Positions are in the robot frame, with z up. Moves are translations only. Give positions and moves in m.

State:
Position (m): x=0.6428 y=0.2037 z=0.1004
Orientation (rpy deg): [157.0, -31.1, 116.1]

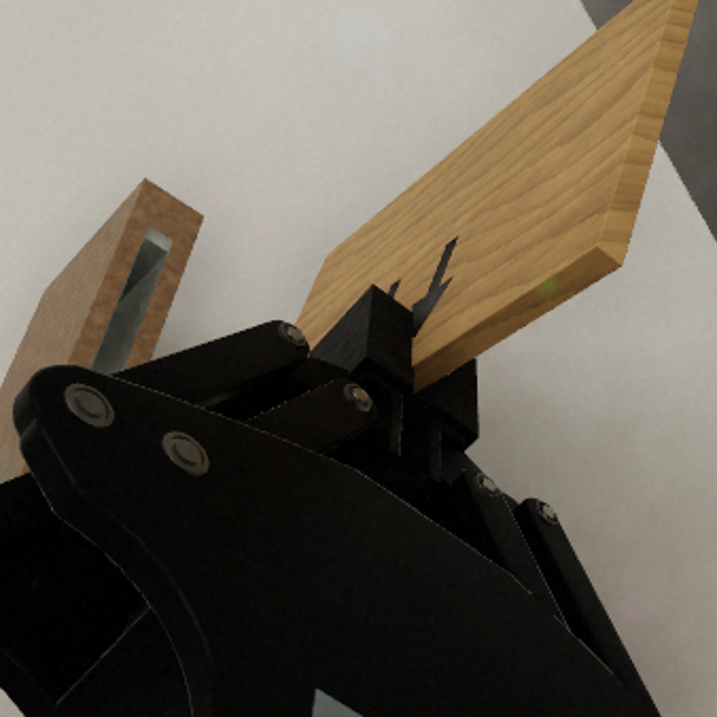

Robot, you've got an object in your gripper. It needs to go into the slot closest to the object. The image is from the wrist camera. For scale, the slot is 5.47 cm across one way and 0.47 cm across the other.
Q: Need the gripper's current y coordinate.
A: 0.2037
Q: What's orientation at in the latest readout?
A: [157.0, -31.1, 116.1]
